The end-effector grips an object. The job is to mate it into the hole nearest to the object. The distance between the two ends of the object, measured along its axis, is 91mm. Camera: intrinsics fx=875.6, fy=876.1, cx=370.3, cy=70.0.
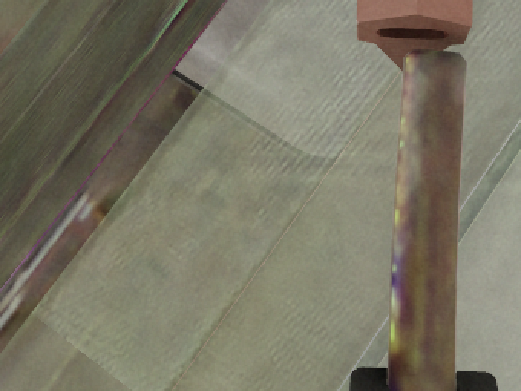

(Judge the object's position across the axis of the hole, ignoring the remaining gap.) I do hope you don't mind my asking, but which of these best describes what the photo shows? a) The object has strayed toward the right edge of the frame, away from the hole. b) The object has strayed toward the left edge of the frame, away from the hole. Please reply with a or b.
a
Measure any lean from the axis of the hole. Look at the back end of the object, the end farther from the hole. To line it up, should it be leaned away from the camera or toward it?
Toward it
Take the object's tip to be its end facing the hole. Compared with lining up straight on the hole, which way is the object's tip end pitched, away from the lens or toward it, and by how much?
Toward the lens, 3°
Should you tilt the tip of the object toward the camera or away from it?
away
